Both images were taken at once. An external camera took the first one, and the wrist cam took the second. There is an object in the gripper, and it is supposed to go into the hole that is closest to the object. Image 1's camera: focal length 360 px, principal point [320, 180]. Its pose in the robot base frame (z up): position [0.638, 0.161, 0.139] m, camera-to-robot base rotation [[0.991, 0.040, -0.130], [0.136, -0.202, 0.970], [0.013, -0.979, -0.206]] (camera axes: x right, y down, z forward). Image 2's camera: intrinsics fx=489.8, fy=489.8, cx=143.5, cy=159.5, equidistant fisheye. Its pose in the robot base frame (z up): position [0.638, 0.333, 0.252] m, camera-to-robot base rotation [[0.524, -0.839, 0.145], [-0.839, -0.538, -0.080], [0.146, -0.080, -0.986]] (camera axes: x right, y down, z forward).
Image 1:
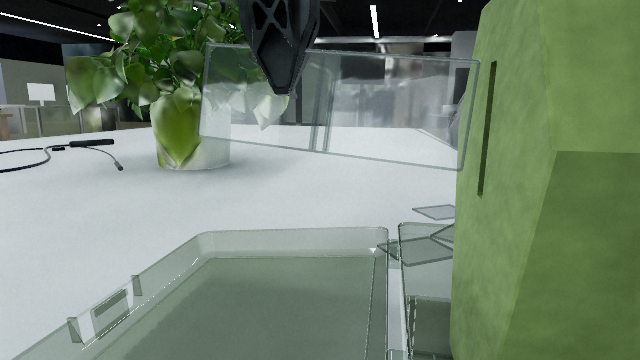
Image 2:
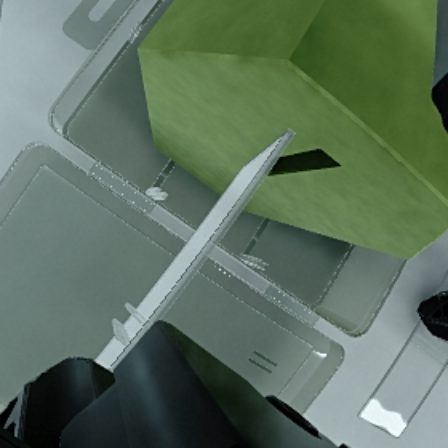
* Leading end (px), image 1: [471, 117]
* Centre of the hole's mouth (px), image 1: [486, 131]
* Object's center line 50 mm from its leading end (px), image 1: [336, 103]
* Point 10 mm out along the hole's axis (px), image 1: [455, 131]
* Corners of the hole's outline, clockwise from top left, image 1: [491, 62], [497, 60], [482, 199], [477, 194]
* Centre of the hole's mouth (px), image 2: [290, 164]
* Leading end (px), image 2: [264, 152]
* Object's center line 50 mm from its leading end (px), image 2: [146, 312]
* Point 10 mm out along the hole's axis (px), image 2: [271, 194]
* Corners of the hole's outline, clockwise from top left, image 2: [251, 163], [320, 148], [342, 166], [268, 176]
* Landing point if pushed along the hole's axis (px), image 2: [271, 142]
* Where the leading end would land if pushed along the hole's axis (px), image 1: [481, 117]

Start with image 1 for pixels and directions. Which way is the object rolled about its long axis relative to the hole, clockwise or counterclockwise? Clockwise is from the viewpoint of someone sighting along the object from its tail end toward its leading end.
Counterclockwise

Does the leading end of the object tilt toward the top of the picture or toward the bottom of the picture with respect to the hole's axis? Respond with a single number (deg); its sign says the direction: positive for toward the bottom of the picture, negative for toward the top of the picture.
5

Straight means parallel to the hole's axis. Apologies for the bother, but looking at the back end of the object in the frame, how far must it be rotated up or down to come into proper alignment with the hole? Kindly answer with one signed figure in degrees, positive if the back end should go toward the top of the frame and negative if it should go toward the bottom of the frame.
-5°

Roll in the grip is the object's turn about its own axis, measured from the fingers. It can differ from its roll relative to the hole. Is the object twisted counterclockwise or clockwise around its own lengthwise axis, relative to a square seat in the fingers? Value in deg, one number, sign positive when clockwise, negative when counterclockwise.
-8

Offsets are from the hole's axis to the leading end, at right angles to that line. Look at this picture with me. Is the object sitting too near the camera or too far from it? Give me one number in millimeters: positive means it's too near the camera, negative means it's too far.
-9.0 mm

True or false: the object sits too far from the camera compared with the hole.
True

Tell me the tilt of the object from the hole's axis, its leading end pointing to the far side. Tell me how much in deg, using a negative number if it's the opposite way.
-4

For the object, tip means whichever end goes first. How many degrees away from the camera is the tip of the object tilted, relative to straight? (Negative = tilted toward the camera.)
-4°

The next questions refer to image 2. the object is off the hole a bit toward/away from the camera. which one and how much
toward, 7.1 mm
